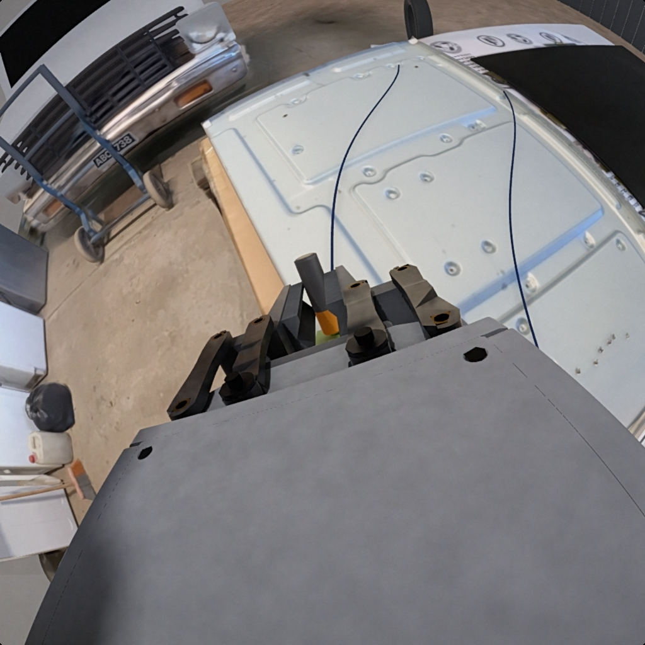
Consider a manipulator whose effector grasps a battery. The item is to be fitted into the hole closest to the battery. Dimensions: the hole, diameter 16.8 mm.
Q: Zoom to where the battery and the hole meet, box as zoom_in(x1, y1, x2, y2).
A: zoom_in(290, 220, 410, 340)
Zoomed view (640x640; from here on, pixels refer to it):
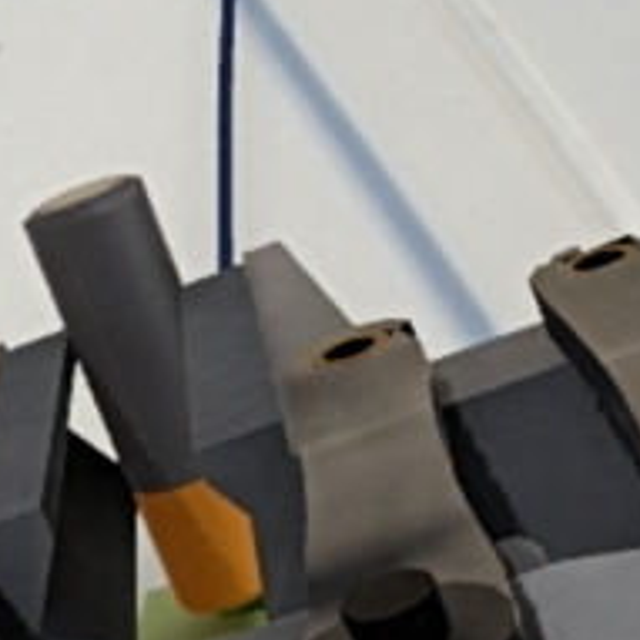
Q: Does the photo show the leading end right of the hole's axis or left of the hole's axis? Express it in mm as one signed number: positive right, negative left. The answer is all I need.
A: -4.5
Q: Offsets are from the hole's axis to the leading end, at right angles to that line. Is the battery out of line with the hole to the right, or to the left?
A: left
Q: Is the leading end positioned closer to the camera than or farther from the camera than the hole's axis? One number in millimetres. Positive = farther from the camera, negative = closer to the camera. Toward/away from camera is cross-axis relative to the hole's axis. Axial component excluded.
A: -2.2
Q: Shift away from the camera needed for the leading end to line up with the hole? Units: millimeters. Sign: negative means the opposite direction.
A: +2.2
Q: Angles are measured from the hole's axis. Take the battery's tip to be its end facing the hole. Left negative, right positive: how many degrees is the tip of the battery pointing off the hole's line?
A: 2°
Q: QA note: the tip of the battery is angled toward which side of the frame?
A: Right
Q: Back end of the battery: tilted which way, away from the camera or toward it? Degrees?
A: Toward the camera, 10°
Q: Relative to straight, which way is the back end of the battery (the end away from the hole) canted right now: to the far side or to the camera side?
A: Camera side
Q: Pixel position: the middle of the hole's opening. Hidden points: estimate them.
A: (276, 587)
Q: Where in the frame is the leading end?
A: (238, 595)
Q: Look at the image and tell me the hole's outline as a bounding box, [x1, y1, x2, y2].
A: [208, 559, 344, 616]
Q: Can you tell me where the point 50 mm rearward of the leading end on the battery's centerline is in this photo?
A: (80, 196)
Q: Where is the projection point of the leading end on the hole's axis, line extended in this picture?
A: (273, 579)
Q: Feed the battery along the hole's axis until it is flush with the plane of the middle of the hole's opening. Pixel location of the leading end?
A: (241, 604)
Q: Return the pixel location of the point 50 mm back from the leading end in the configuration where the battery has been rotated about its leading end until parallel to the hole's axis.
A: (94, 186)
